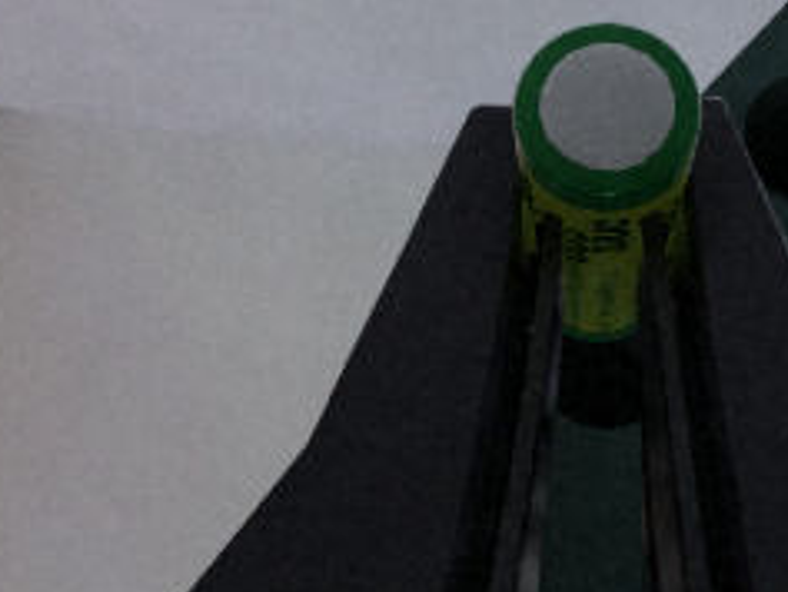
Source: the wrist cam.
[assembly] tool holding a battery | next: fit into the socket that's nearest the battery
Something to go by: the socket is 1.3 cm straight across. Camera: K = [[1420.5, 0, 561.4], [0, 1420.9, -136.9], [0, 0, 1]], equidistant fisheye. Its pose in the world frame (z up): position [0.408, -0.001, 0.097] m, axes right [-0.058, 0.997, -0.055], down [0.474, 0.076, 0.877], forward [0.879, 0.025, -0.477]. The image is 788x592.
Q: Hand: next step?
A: Swing the battery's rear end 4° to the right, pivoting on its leading end. Shift the battery 2 mm to the right and 4 mm toward the bottom of the picture. Then push it straight in.
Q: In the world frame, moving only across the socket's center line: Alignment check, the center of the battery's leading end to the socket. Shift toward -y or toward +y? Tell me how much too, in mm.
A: +y, 2 mm
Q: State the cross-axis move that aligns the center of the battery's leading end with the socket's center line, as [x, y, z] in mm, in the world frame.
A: [0.0, 1.9, 4.3]
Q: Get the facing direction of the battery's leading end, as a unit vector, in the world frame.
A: [1.00, 0.07, 0.02]
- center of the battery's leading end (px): (597, 284)
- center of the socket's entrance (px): (605, 357)
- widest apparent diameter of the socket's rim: 146 px
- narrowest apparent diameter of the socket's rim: 140 px
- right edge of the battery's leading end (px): (659, 283)
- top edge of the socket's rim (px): (605, 286)
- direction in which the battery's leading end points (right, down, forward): [0.01, 0.50, 0.87]
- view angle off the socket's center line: 10°
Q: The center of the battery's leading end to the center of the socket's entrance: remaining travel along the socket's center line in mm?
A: Can't tell exactly when looking along the axis: about 3 to 17 mm. A look from the side would settle it.
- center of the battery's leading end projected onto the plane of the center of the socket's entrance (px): (587, 309)
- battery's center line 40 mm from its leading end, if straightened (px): (656, 143)
